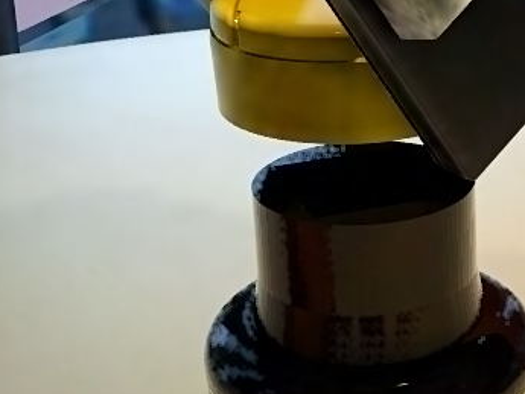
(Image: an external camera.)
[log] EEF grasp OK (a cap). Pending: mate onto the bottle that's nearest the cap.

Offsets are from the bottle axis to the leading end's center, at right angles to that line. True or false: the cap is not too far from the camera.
False
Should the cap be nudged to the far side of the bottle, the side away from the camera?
No
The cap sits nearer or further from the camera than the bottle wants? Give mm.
Further, 3.4 mm.
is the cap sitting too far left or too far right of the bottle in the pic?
too far left
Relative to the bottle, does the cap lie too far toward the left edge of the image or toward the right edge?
It lies too far toward the left edge.
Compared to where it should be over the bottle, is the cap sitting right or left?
left
